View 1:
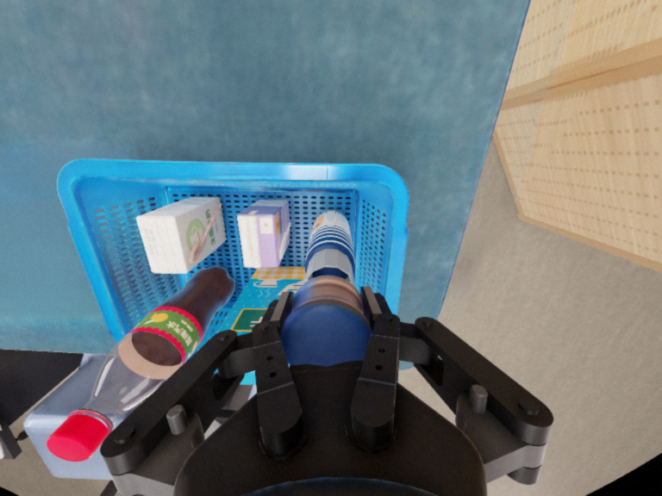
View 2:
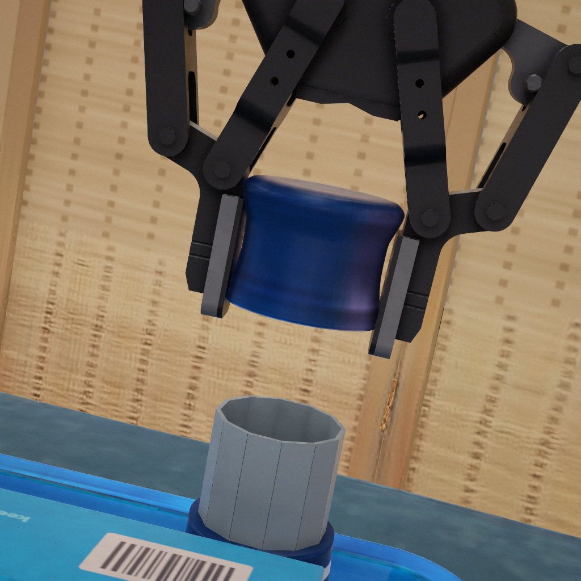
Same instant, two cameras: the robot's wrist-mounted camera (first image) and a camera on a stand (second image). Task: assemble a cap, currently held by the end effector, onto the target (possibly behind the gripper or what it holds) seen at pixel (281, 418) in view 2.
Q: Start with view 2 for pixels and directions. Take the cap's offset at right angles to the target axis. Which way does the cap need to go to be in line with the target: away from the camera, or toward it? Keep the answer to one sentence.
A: It needs to go toward the camera.

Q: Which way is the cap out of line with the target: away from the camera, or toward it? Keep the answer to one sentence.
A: It is out of line away from the camera.

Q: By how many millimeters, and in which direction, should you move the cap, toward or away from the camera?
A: 4.8 mm toward the camera

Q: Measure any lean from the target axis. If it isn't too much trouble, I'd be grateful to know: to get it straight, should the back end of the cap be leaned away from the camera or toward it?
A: Toward
